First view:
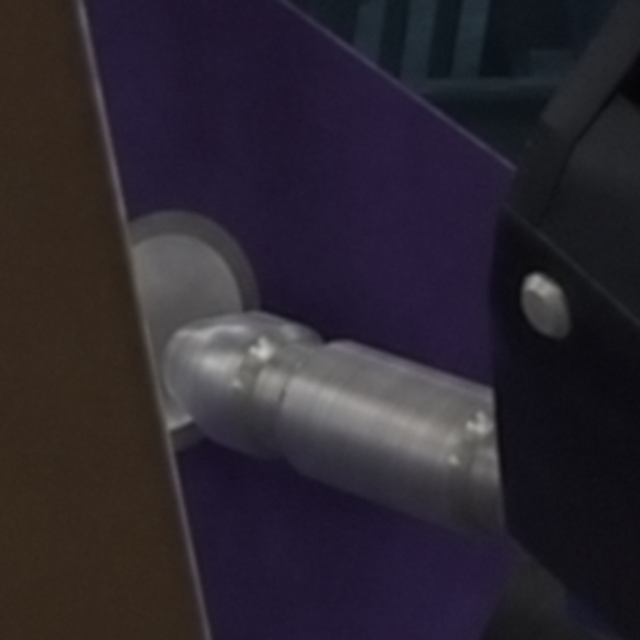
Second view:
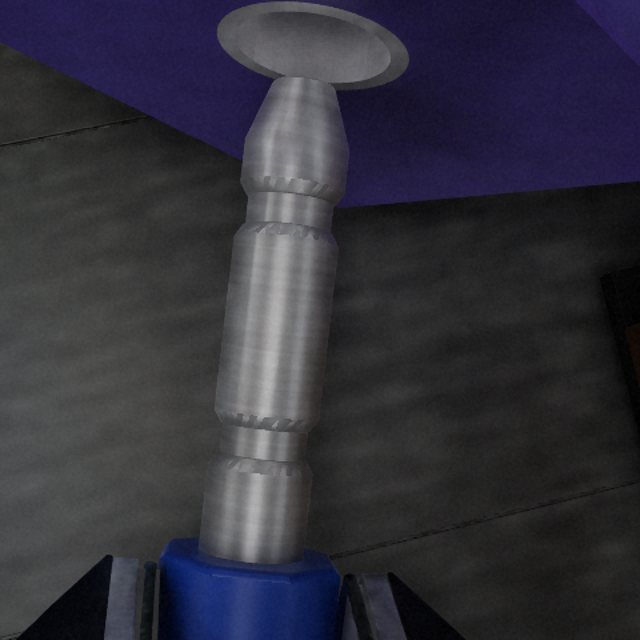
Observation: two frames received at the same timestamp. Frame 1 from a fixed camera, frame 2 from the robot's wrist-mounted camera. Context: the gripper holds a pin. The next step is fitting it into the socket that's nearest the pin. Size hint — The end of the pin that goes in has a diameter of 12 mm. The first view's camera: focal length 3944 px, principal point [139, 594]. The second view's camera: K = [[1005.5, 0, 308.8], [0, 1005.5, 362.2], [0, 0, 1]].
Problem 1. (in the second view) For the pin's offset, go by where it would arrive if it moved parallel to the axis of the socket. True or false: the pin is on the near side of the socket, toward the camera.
False

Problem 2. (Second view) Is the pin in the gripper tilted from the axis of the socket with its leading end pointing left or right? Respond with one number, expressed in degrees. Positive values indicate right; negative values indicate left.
-2

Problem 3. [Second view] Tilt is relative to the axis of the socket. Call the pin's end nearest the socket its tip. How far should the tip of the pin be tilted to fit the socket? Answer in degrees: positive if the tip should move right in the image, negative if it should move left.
+2°

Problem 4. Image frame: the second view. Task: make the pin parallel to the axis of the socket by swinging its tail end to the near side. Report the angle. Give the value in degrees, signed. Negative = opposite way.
6

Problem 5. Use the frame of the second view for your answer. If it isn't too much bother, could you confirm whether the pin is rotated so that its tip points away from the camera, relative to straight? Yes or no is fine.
No

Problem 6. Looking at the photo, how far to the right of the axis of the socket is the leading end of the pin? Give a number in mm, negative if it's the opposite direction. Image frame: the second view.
0
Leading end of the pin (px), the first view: [190, 360]
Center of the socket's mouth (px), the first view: [165, 333]
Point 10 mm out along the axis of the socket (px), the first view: [235, 349]
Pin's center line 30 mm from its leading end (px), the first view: [429, 444]
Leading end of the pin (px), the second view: [304, 84]
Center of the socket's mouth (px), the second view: [312, 49]
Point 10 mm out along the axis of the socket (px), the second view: [299, 134]
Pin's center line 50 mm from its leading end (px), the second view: [254, 519]
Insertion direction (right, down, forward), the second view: [0.15, -0.98, 0.12]
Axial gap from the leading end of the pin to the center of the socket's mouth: 3 mm
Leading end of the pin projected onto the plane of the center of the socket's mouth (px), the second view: [308, 56]
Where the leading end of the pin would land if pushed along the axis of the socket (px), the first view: [166, 354]
